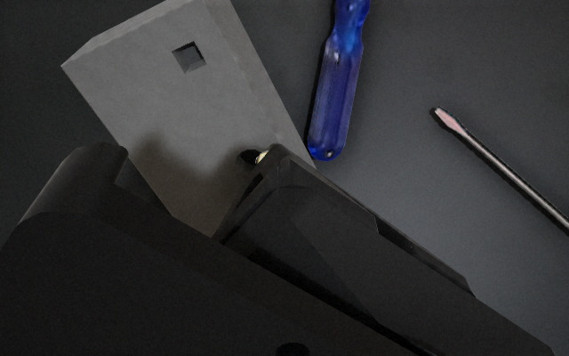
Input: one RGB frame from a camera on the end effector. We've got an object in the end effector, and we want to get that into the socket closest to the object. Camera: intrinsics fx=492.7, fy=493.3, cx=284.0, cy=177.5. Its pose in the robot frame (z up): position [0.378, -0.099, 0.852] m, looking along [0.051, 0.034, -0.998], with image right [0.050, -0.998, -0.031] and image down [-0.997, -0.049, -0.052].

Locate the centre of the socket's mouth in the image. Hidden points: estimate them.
[252, 163]
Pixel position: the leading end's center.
[270, 160]
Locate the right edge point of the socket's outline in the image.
[268, 166]
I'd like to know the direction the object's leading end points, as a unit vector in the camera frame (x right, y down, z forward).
[0.00, -0.61, 0.80]
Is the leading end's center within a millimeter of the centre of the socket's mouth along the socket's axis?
yes
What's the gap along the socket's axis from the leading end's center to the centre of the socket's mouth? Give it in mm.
0.6 mm
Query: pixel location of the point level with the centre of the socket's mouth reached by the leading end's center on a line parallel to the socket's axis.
[270, 159]
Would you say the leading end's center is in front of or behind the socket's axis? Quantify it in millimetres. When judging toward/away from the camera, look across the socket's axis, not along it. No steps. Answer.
in front, 2.7 mm
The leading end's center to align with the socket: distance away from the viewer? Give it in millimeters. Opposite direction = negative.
+2.7
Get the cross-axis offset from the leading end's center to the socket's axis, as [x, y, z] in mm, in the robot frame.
[-1.4, 6.3, -1.1]
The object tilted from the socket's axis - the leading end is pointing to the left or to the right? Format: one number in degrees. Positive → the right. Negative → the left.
-4
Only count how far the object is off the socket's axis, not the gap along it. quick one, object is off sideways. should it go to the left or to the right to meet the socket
to the left
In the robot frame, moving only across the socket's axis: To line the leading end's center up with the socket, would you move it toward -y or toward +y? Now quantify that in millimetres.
+y, 6.3 mm
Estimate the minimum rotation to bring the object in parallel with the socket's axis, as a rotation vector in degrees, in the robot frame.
[-3, 3, -2]
